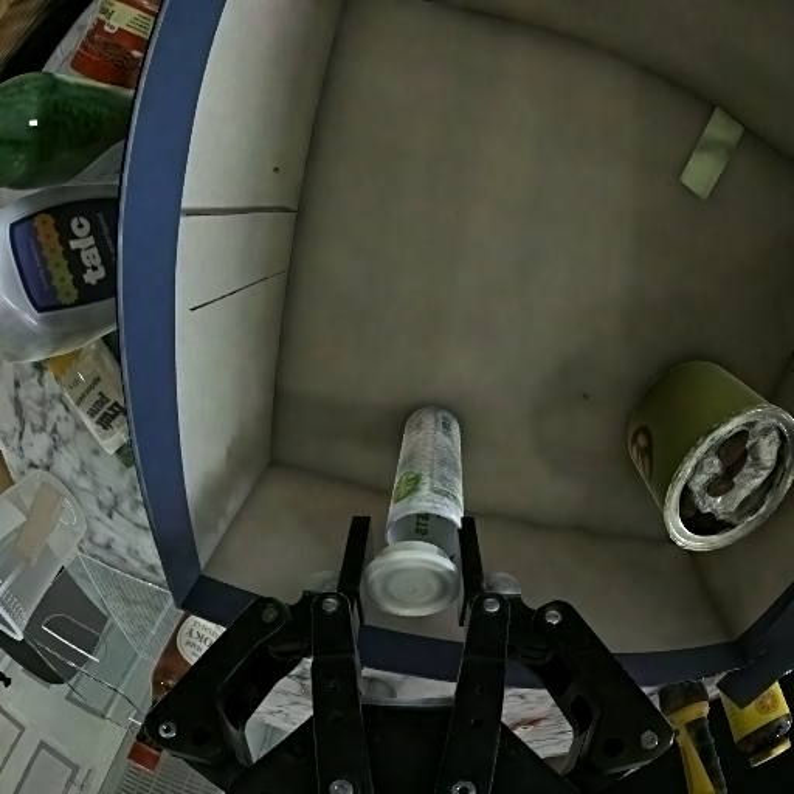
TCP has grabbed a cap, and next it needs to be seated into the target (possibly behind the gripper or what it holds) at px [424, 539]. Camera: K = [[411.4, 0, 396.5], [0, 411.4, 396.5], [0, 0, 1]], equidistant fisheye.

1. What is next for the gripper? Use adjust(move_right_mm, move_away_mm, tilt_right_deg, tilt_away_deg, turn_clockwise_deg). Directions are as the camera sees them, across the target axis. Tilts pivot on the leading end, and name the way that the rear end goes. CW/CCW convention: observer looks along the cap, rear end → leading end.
adjust(3.5, -4.3, -4, 0, 0)
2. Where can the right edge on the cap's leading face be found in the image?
(449, 567)
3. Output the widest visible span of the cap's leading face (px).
75
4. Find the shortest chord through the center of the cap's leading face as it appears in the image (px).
48
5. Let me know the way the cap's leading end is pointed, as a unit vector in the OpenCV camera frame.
[0.05, -0.44, 0.90]
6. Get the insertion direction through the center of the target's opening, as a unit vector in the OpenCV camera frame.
[0.11, -0.43, 0.90]
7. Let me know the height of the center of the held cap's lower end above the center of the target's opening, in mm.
10.1
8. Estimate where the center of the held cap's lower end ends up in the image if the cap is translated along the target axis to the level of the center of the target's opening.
(414, 546)
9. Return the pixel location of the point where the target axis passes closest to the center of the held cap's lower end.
(422, 559)
